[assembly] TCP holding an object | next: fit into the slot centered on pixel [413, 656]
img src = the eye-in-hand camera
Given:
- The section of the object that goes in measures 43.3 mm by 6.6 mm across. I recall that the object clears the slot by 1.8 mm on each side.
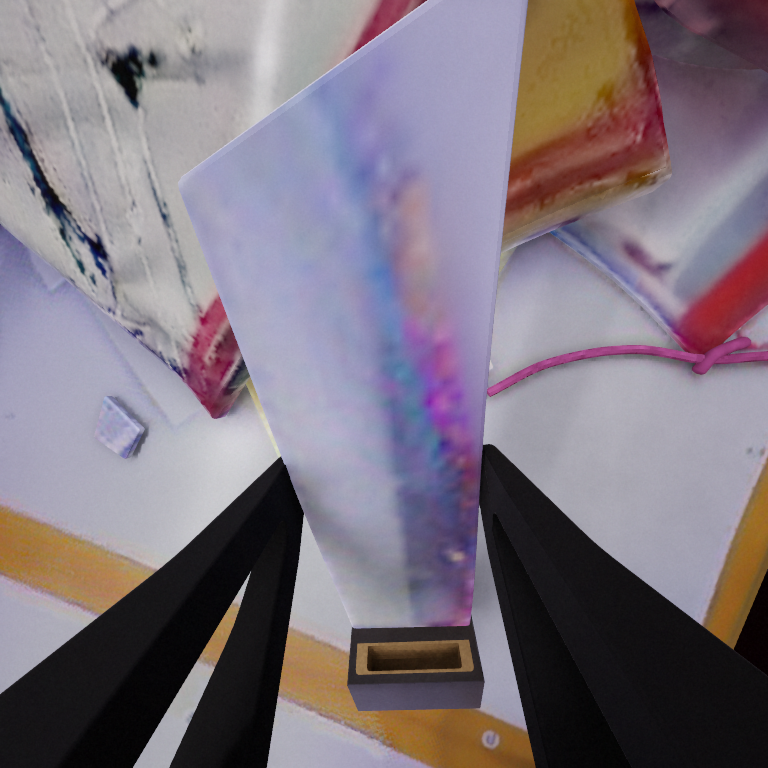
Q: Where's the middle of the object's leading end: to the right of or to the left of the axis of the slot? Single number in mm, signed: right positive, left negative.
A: 0.6

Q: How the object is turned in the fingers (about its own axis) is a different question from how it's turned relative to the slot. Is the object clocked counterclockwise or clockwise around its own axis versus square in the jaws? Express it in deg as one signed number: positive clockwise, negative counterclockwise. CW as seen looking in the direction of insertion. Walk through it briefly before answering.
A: Across its leading end, its midline runs from x=352, y=619 to x=468, y=616
Square in the fingers, that would run from x=352, y=618 to x=468, y=616
So it's rolled about 0°
Final answer: 0

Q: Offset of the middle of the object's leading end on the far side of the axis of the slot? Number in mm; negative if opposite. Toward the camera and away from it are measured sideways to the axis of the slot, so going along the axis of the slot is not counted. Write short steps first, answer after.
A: Leading end at x=410, y=617, slot at x=413, y=656
Gap along the axis ≈ 67.3 mm
Pushed straight in, it lands at x=418, y=685
Its miss has a component of 29.2 px to the near side
Scale that way ≈ 2.64 px/mm
Offset = 29.2 / 2.64 = 11.1 mm
Final answer: -11.1

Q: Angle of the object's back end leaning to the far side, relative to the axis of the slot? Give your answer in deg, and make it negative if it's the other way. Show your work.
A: If it were straight, the object would be seen about 23° from end-on
It's seen about 22° from end-on
Its back end leans 23 - 22 = 1° to the near side, so its leading end points to the far side
Final answer: -1

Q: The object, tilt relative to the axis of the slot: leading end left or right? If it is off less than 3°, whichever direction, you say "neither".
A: neither

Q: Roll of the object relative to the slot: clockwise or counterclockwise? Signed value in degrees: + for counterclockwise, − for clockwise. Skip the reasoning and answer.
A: 0

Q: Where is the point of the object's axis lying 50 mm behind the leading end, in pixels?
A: x=402, y=535

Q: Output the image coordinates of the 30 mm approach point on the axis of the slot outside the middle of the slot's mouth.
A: x=410, y=629

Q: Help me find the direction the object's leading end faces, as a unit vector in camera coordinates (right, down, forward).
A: [0.09, 0.85, 0.52]

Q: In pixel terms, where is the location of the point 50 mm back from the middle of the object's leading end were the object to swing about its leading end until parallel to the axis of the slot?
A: x=400, y=534
